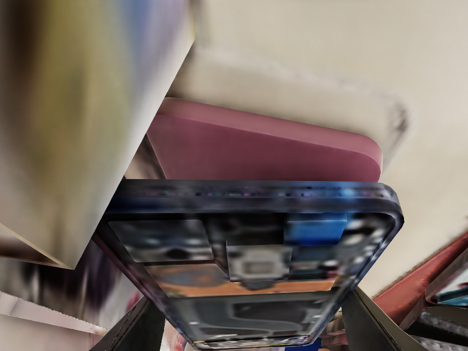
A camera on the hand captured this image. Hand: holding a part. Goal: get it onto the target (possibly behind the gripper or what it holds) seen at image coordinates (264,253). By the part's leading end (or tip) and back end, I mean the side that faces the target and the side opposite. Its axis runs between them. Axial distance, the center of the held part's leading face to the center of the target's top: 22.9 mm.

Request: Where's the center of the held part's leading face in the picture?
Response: (254, 296)
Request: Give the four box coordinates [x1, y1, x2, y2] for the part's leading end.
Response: [74, 176, 409, 340]
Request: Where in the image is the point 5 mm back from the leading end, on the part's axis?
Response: (254, 307)
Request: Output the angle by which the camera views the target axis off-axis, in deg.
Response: 68 degrees
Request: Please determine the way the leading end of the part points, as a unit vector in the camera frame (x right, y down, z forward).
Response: [-0.08, -0.86, 0.50]
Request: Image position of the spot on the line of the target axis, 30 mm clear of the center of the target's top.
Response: (251, 315)
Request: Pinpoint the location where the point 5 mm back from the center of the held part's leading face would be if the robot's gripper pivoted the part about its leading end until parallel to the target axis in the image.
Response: (252, 307)
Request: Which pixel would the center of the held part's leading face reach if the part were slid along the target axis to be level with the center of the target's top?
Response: (265, 249)
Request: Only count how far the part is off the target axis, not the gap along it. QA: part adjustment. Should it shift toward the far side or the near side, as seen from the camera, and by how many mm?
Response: Far side, 5.2 mm
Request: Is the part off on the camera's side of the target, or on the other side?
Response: the camera's side
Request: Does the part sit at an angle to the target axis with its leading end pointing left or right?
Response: left
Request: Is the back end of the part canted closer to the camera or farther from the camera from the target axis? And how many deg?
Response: closer, 5 degrees
